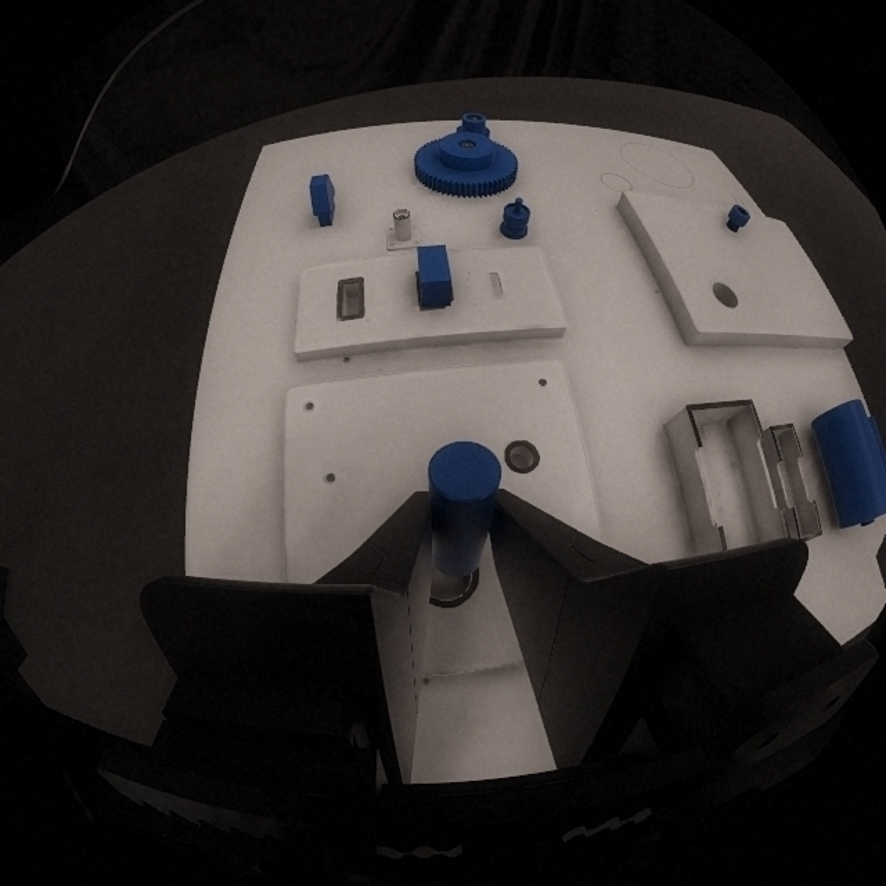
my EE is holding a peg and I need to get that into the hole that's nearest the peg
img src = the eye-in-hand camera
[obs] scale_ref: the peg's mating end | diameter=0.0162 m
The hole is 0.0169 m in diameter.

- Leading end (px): (456, 554)
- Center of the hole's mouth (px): (446, 575)
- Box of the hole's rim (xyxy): [420, 549, 472, 600]
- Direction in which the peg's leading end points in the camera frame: [-0.01, 0.60, 0.80]
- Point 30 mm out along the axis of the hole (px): (447, 571)
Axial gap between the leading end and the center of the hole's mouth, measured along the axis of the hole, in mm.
Can't tell exactly when looking along the axis: roughly 0 to 14 mm. A side view would settle it.
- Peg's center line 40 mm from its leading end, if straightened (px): (462, 539)
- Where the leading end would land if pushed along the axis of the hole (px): (456, 555)
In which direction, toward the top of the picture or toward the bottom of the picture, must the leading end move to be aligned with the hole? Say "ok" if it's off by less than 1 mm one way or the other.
Down
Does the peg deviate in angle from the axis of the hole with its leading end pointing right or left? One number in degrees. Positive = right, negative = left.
0
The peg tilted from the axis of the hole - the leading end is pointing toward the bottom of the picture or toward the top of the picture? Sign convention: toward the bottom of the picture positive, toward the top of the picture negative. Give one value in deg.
17
